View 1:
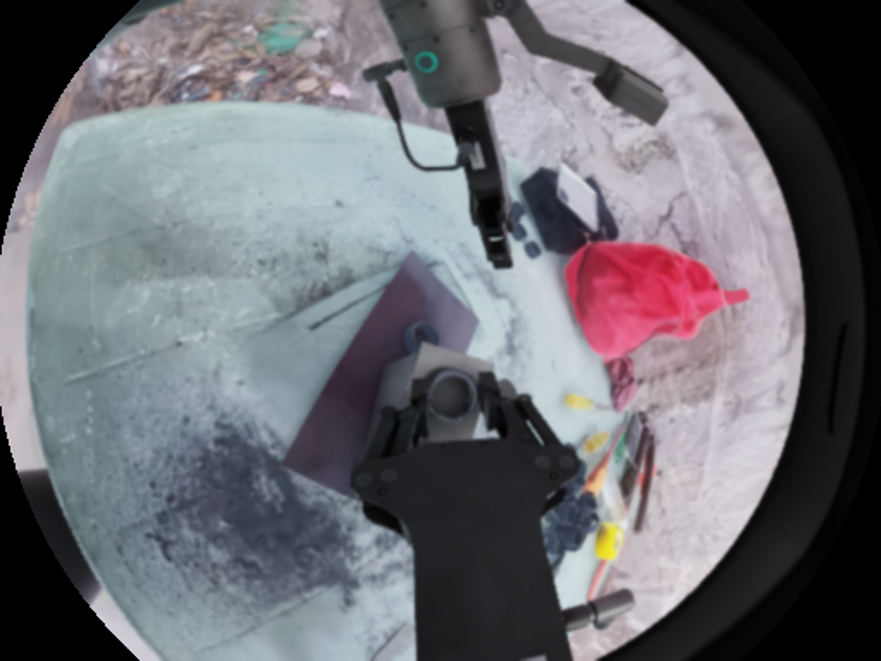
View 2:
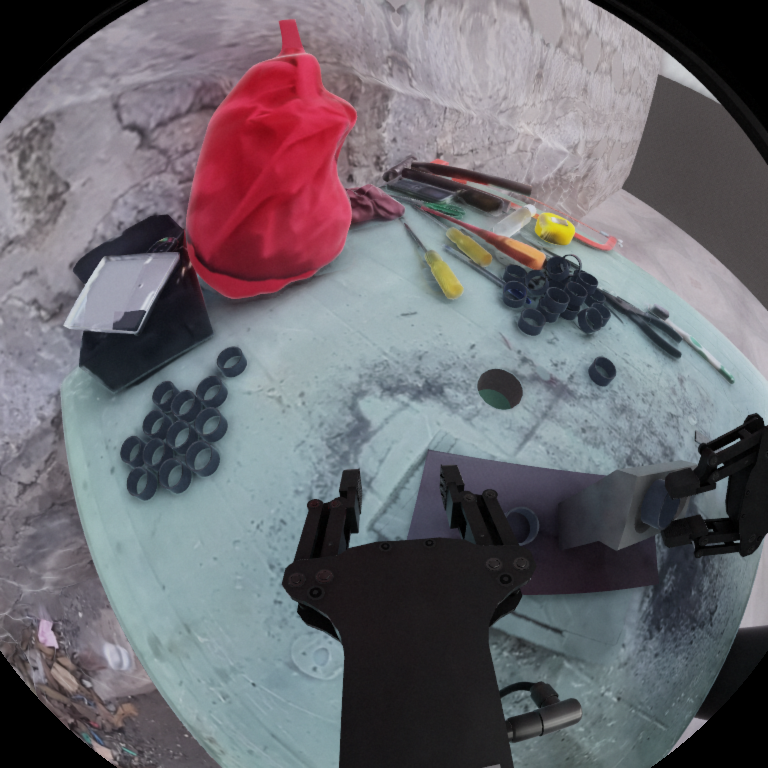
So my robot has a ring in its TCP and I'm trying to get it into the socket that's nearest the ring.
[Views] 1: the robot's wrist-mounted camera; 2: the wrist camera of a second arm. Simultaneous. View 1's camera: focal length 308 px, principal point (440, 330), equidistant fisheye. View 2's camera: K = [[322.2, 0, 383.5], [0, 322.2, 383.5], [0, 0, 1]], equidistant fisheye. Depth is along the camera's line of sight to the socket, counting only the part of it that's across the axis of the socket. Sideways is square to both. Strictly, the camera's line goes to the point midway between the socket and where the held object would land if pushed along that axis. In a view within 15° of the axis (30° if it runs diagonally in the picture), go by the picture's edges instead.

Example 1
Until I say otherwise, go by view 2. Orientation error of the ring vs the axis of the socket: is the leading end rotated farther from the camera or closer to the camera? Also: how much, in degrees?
0°
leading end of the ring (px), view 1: (452, 397)
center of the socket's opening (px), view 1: (445, 390)
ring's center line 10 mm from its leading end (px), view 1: (453, 395)
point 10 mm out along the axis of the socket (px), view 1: (445, 388)
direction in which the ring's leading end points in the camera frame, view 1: [0.00, 0.33, 0.94]
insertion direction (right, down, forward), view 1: [-0.01, 0.33, 0.94]
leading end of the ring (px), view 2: (653, 501)
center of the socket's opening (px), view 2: (649, 509)
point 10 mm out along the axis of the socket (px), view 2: (660, 514)
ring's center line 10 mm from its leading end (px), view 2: (664, 505)
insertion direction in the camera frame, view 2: [-0.19, -0.04, 0.98]
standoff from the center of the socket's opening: 0 mm
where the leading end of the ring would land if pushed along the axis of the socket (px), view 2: (652, 501)
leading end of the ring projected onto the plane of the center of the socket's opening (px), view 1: (452, 397)
